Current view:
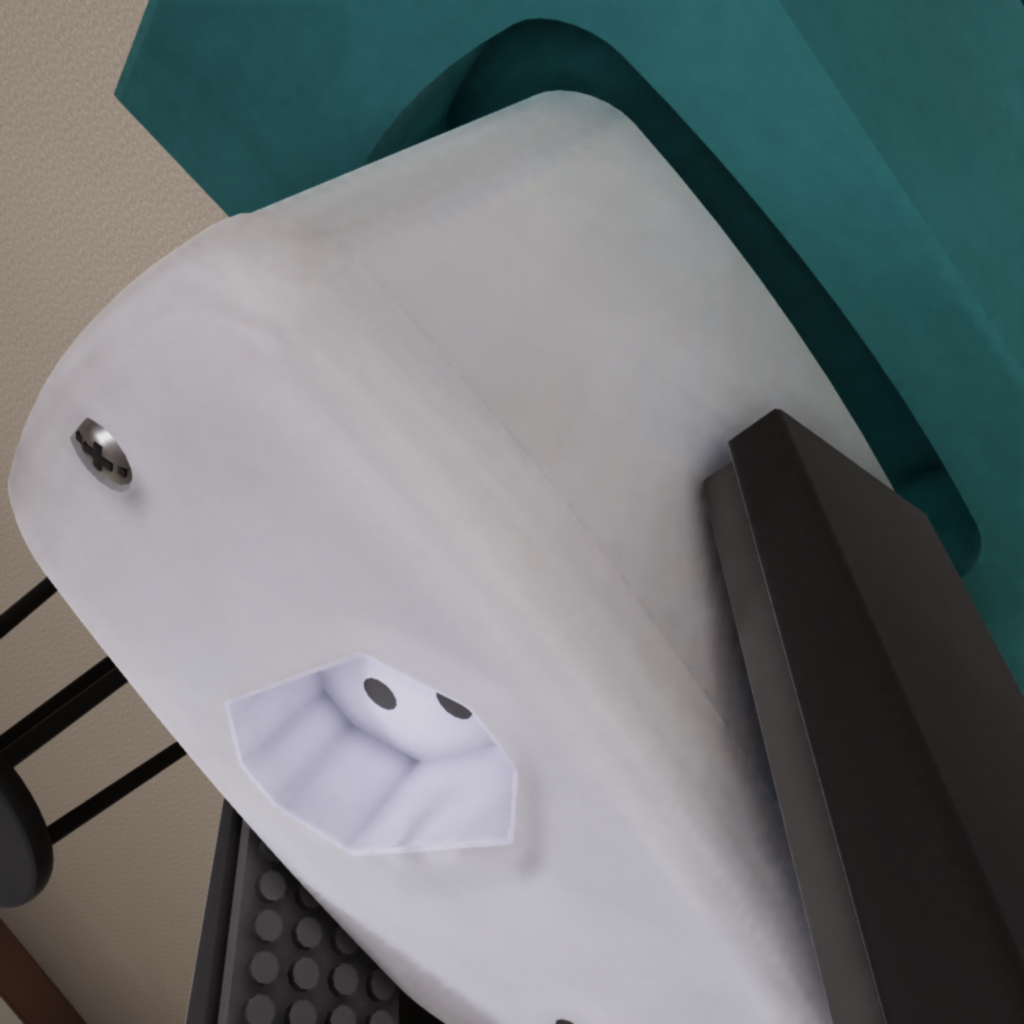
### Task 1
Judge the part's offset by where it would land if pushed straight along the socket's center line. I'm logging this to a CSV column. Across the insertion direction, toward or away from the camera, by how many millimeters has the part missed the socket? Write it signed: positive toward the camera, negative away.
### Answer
-0.8
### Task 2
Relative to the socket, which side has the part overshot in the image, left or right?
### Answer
Right
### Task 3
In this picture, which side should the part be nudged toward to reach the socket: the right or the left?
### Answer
It should be nudged toward the left.
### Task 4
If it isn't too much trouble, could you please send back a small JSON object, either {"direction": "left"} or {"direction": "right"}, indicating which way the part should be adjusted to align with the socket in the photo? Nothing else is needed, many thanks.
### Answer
{"direction": "left"}
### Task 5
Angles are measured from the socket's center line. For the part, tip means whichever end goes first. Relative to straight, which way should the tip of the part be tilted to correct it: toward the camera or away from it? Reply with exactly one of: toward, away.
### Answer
toward
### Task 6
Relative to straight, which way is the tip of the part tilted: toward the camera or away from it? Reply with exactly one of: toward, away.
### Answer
away
